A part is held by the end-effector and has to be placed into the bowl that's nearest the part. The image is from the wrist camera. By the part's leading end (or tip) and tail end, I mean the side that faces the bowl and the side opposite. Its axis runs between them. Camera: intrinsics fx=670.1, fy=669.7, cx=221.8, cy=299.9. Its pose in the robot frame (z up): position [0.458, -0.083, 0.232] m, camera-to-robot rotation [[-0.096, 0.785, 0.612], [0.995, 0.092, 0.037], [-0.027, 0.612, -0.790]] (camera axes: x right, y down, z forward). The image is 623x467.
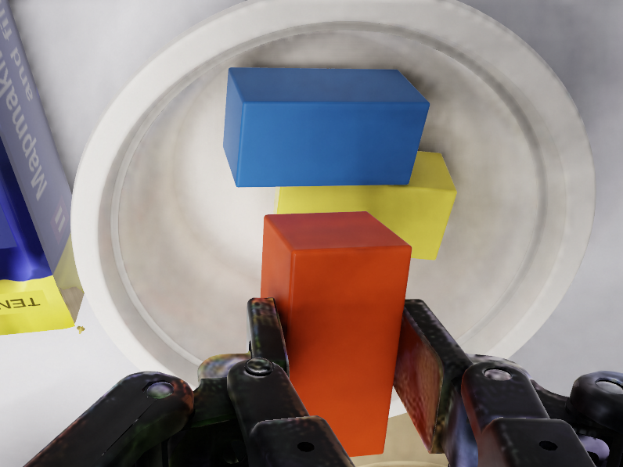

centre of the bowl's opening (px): [326, 255]
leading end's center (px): [308, 312]
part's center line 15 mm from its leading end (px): [324, 336]
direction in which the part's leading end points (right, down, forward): [-0.17, -0.40, 0.90]

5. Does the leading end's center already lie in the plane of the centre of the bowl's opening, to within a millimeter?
no
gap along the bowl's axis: 24.1 mm
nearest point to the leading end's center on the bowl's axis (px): [334, 304]
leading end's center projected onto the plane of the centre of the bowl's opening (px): [302, 263]

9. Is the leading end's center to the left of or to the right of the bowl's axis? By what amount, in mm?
left, 7.5 mm

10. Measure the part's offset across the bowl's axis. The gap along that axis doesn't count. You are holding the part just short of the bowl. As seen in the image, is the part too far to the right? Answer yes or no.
No

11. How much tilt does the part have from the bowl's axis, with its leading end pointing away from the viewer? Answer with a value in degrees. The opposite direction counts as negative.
11

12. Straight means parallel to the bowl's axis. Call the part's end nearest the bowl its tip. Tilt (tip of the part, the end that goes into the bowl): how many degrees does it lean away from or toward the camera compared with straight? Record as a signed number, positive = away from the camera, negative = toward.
11°

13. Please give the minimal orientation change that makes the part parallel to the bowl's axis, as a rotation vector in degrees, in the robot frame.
[10, 15, 0]

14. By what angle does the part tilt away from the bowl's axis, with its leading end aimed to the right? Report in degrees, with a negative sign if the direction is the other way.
-14

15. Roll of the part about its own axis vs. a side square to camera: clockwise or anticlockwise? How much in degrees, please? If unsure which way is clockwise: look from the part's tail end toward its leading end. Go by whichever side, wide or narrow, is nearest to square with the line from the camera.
clockwise, 34°

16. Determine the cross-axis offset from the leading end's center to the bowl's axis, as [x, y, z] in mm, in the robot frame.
[-3.7, 6.8, 0.0]

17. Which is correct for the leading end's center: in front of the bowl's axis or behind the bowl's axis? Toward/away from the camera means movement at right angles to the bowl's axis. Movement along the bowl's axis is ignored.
behind

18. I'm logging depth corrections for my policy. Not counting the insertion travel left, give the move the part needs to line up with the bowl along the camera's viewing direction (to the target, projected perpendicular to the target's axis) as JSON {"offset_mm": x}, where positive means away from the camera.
{"offset_mm": -1.5}

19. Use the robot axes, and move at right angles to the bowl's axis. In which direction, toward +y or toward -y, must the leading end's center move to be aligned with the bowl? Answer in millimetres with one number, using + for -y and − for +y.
-6.8

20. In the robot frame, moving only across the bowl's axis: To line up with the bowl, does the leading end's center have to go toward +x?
no
